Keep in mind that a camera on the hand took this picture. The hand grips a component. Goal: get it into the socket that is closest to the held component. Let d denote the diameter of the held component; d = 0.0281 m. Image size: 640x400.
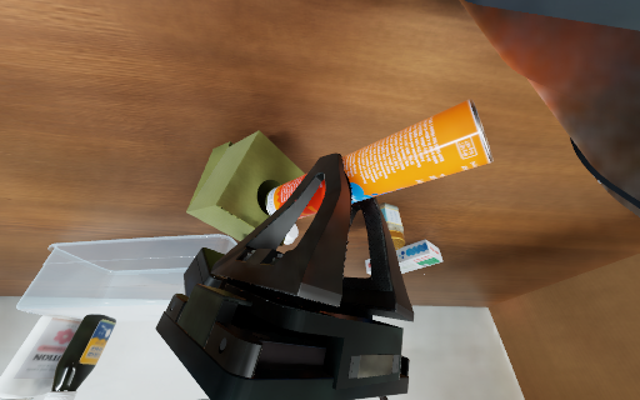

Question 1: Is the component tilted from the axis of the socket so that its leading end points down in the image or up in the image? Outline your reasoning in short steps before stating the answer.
Leading end at (280,205)
50 mm back along its center line: (330,186)
If it were straight, that would be at (331,196)
The difference has a component of 10.0 px up in the image
At about 1.58 px/mm, that's 10.0 / 1.58 = 6.3 mm
Its back end leans asin(6.3 / 50) = 7° that way, so its leading end points down in the image
=> Down
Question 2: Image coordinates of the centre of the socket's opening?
(272,197)
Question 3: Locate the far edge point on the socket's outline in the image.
(286,195)
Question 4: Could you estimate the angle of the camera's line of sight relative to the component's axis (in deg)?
42 deg
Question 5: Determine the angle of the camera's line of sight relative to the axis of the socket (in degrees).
38 deg
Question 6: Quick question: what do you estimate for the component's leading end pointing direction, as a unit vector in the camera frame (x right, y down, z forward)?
[-0.74, 0.25, 0.62]
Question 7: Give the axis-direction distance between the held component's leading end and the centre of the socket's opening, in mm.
7.1 mm
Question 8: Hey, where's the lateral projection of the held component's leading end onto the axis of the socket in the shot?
(278,196)
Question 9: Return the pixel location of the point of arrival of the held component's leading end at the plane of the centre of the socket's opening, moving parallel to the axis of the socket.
(274,206)
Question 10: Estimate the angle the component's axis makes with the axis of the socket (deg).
7 deg
